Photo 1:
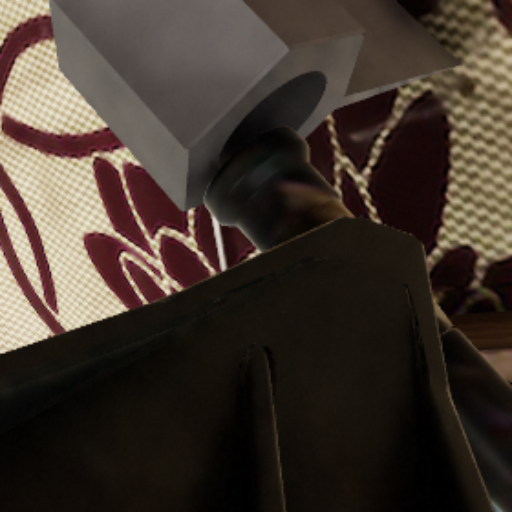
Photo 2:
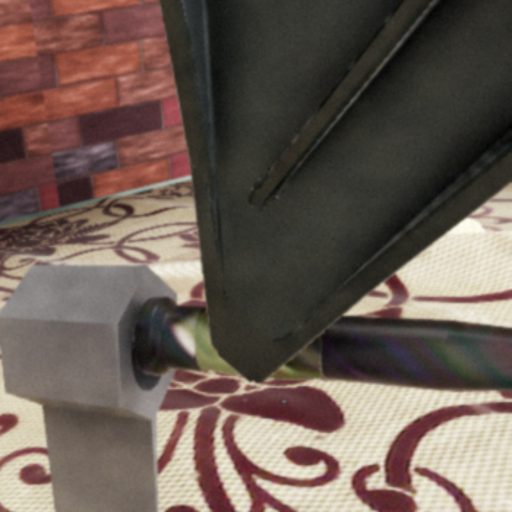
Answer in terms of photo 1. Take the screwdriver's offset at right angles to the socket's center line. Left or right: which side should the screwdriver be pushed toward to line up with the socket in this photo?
right

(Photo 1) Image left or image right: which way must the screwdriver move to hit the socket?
Image right
